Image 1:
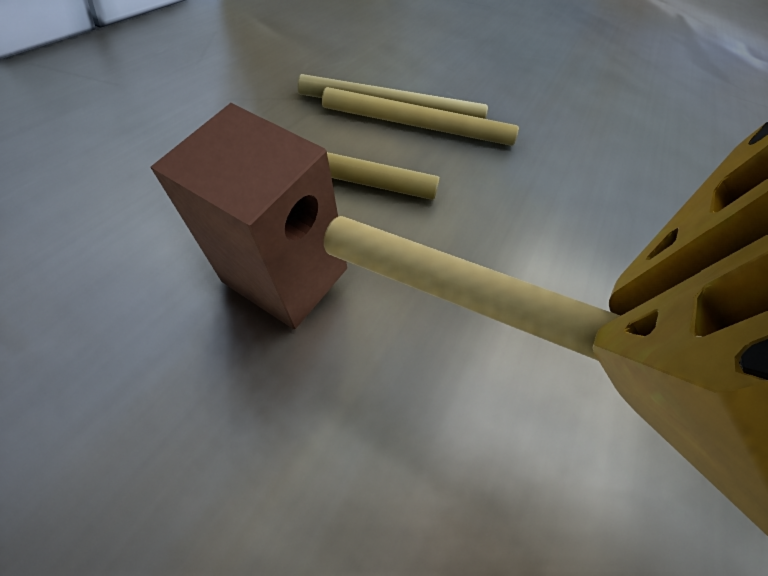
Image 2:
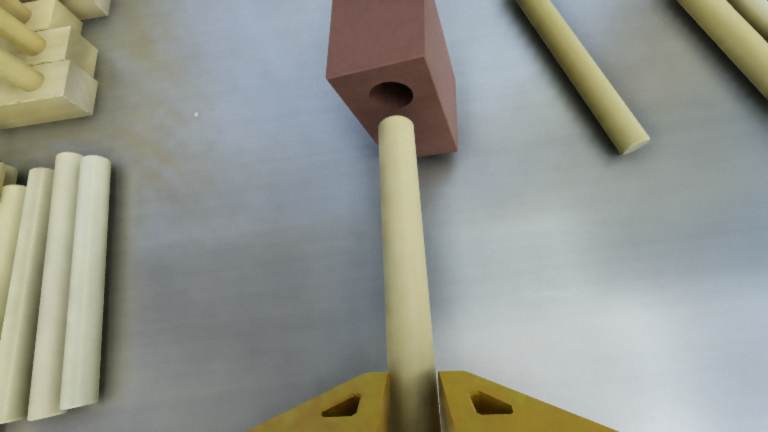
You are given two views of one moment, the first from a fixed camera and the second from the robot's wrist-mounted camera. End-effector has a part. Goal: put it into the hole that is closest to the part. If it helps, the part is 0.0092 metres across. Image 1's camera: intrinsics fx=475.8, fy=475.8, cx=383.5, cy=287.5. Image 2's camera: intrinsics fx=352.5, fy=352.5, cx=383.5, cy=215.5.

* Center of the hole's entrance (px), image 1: [302, 218]
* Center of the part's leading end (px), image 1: [333, 234]
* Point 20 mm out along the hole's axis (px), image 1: [372, 258]
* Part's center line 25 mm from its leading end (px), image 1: [433, 272]
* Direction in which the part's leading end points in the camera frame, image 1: [-0.87, -0.35, 0.34]
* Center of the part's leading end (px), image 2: [395, 125]
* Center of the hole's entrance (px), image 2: [391, 96]
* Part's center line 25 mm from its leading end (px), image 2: [401, 214]
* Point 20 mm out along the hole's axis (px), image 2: [389, 165]
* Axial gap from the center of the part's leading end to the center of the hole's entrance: 8.4 mm
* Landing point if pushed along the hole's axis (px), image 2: [396, 98]
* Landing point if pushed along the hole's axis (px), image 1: [305, 218]

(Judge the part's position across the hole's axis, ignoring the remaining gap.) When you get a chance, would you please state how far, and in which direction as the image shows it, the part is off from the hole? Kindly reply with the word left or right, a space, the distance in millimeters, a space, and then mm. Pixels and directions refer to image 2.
right 1.3 mm

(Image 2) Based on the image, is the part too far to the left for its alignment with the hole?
No

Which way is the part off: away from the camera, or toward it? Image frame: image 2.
away

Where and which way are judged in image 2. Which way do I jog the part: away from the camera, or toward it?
toward

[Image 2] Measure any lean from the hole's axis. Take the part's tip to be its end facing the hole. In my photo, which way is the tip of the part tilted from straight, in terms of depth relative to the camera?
Away from the camera

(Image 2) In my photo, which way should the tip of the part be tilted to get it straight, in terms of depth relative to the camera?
Toward the camera

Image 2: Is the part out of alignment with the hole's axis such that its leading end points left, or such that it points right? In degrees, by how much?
Left, 4 deg
